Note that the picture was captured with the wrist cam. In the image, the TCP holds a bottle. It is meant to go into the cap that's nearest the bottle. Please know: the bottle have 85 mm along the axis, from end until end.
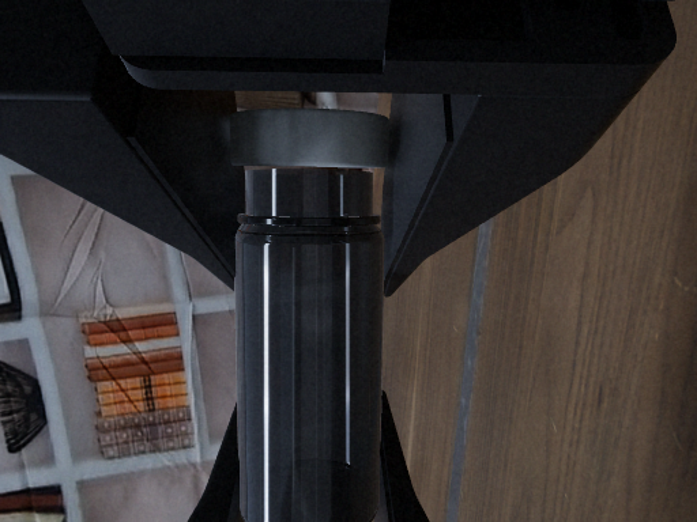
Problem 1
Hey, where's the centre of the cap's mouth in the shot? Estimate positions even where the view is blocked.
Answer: (310, 166)

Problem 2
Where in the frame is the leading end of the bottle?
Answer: (309, 172)

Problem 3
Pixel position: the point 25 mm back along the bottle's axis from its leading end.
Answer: (309, 275)

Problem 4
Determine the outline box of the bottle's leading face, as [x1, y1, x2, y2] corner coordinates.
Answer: [245, 168, 372, 174]

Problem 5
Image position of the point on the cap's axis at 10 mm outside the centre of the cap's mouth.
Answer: (310, 210)

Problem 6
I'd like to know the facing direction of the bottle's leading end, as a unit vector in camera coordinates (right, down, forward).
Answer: [0.01, -0.99, -0.13]

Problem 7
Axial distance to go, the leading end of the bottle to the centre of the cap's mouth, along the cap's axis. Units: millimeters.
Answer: 1.3 mm

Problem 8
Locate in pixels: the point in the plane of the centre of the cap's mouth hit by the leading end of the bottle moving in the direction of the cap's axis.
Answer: (309, 166)

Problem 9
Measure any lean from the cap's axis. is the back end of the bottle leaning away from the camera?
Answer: no

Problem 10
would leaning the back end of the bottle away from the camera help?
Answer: yes
